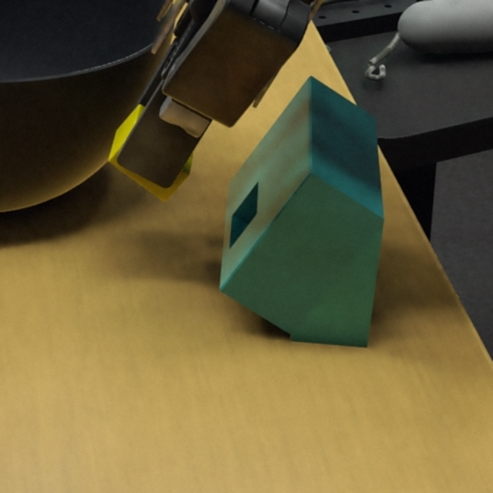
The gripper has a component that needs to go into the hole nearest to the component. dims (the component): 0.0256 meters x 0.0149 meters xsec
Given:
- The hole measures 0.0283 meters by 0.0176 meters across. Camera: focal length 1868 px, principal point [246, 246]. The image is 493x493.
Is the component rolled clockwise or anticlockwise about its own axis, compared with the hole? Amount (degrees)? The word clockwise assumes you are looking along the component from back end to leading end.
3° clockwise

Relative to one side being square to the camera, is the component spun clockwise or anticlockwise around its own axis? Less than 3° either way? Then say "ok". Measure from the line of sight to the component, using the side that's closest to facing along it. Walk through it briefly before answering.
Across its leading end, its midline runs from [168, 187] to [193, 159]
Square to the camera, that would run from [168, 189] to [192, 156]
So it's rolled about 25° clockwise
Answer: Clockwise

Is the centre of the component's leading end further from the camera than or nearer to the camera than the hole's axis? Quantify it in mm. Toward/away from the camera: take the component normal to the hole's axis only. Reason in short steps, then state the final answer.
Leading end at [180, 173], hole at [244, 214]
Gap along the axis ≈ 26.7 mm
Pushed straight in, it lands at [240, 211]
Its miss has a component of 4.7 px further from the camera
Scale that way ≈ 0.61 px/mm
Offset = 4.7 / 0.61 = 7.7 mm
Answer: 7.7 mm further
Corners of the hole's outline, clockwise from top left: [258, 180], [256, 214], [229, 250], [231, 215]
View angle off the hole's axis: 77°
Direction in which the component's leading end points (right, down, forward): [0.78, 0.57, 0.26]
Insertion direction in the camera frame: [0.83, 0.51, 0.24]
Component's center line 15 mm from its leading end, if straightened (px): [146, 151]
